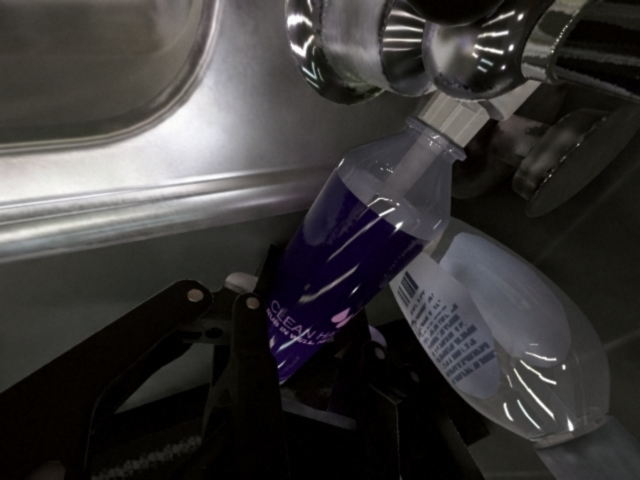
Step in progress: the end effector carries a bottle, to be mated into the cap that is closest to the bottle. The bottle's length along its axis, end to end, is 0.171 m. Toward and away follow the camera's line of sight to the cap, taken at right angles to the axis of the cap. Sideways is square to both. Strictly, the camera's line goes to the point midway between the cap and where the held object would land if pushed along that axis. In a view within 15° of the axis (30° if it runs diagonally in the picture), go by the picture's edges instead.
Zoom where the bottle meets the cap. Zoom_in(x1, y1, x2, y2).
zoom_in(340, 10, 570, 240)
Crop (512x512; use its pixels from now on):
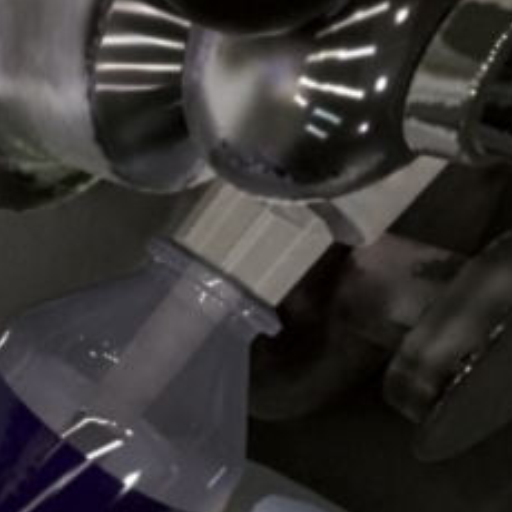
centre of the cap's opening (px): (292, 196)
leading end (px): (277, 203)
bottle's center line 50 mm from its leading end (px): (64, 467)
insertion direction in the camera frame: [0.51, -0.69, -0.52]
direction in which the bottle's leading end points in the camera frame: [0.50, -0.70, -0.51]
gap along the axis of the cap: 0.001 m
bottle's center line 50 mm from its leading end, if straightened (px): (61, 463)
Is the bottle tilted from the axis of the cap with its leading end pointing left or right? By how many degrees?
left, 1 degree
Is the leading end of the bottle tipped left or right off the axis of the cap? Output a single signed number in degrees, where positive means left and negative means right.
1
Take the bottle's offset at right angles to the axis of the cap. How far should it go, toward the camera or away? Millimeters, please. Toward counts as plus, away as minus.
+2 mm
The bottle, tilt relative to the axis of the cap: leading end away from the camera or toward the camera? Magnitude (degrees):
away, 1 degree
